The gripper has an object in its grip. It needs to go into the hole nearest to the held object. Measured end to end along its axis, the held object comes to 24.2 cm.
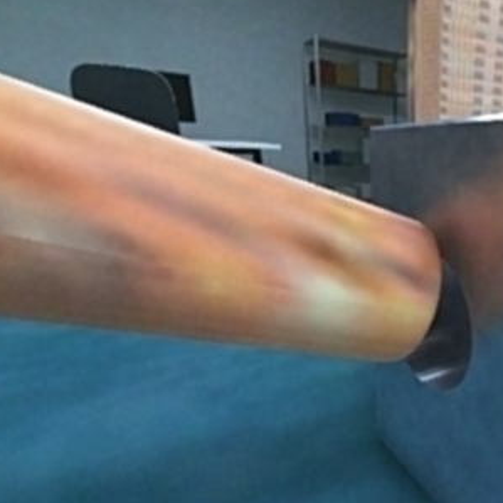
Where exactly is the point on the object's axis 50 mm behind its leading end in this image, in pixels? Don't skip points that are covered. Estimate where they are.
(26, 206)

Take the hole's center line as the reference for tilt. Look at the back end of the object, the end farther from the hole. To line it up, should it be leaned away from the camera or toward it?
Away

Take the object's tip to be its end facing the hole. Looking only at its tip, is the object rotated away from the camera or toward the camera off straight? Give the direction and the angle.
Away from the camera, 5°

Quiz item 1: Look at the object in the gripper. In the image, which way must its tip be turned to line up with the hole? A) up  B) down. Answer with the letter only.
A

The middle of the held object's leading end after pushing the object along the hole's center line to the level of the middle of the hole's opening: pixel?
(420, 289)

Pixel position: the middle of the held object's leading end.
(401, 292)

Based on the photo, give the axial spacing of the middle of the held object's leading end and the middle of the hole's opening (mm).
4 mm

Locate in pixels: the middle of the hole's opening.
(425, 320)

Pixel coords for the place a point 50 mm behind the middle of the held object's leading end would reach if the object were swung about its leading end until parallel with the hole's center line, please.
(30, 358)

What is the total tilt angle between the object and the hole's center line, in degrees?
20 degrees

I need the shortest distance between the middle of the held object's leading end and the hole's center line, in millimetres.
6 mm
